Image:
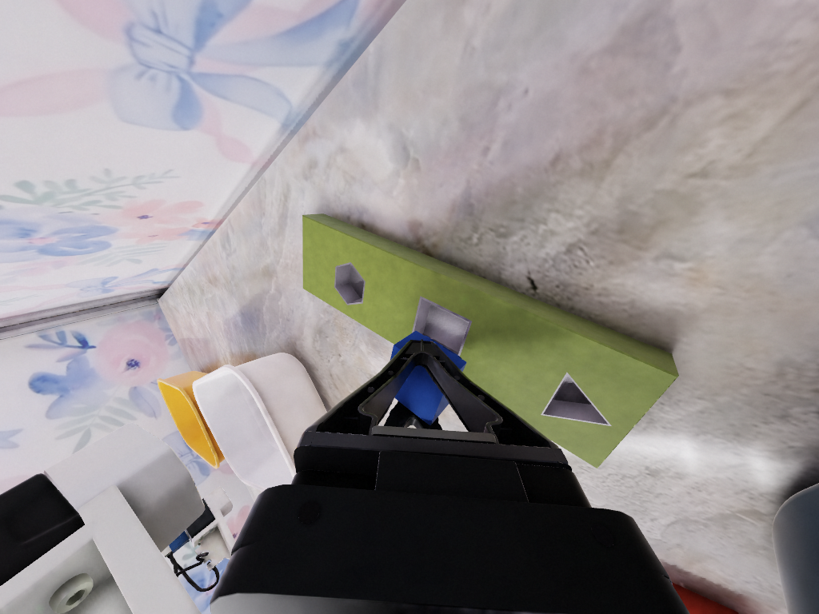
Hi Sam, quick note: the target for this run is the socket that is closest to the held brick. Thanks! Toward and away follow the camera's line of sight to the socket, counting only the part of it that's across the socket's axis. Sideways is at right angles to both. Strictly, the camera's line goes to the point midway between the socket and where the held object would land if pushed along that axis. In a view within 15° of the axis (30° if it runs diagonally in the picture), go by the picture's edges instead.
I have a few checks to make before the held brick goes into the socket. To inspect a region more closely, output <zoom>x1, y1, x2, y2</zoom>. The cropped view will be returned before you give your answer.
<zoom>340, 250, 540, 450</zoom>
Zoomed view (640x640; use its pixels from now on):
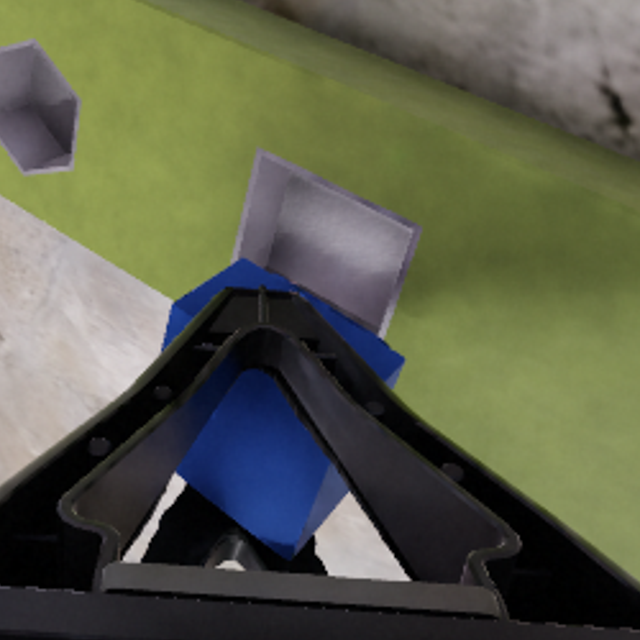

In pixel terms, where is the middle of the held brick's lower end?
x=310, y=363

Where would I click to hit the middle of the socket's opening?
x=313, y=263

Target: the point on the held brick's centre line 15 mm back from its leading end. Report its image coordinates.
x=262, y=406

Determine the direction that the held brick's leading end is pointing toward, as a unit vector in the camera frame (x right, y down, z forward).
[0.59, -0.31, 0.75]

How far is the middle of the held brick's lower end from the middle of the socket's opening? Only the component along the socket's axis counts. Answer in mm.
18 mm

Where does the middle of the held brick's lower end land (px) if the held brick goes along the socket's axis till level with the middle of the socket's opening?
x=357, y=319

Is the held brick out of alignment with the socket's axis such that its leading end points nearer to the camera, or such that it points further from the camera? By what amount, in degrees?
1° nearer

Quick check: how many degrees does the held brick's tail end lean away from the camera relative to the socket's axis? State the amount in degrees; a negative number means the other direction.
+1

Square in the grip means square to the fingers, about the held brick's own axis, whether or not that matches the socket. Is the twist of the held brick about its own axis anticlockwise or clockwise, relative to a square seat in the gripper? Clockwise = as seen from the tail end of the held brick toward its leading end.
Clockwise

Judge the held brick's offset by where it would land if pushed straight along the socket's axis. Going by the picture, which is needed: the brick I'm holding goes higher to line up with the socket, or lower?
higher

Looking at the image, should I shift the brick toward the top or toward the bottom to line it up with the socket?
Shift it toward the top of the image.

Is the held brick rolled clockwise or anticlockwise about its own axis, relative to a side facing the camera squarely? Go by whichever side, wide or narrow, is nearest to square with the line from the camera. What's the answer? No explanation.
Anticlockwise

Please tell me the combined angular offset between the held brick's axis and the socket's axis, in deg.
1
